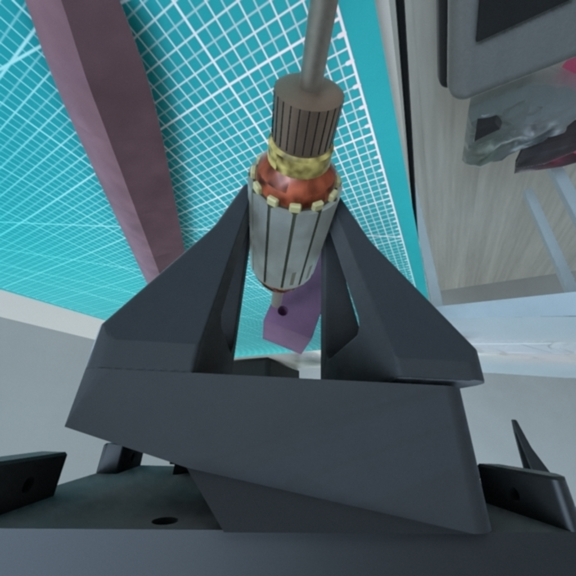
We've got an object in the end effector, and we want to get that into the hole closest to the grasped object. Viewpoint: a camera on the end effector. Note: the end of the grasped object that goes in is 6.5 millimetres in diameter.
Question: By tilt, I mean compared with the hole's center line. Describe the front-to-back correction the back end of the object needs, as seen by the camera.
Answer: Leaning toward the camera
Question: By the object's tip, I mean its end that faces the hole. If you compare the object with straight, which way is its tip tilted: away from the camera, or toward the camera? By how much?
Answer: Toward the camera, 4 degrees
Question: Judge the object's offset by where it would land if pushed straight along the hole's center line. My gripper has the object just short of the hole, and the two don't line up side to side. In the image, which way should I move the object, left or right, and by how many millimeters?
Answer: Right, 5.3 mm
